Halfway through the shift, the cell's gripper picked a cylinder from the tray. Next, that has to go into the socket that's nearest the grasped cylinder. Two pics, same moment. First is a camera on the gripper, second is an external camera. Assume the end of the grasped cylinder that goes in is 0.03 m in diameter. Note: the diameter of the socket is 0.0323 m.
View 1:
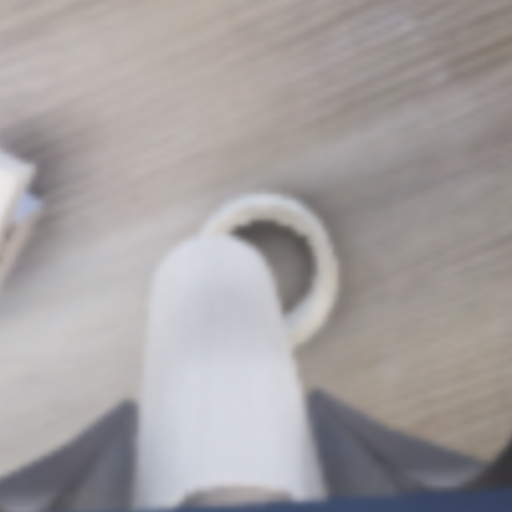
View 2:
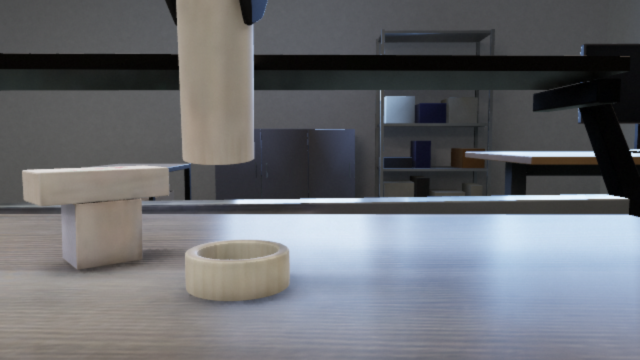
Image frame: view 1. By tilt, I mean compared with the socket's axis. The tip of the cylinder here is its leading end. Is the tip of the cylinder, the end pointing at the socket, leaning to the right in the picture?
No
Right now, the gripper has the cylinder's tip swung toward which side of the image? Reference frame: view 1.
Left
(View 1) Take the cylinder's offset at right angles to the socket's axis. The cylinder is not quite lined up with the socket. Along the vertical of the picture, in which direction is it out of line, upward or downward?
Upward
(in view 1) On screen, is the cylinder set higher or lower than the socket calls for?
higher
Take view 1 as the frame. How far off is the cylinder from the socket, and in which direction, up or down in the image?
6.2 mm up
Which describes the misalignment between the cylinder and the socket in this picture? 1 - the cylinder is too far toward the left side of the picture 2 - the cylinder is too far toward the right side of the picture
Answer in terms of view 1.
1
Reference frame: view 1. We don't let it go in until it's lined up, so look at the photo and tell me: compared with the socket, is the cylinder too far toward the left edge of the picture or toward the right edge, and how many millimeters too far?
Toward the left edge, 12.7 mm
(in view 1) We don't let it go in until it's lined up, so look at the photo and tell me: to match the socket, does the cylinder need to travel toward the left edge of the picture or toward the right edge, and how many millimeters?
Toward the right edge, 12.7 mm
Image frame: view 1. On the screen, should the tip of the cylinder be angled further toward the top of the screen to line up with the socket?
No
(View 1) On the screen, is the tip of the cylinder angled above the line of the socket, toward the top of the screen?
Yes
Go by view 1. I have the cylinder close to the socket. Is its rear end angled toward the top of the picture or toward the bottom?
Bottom
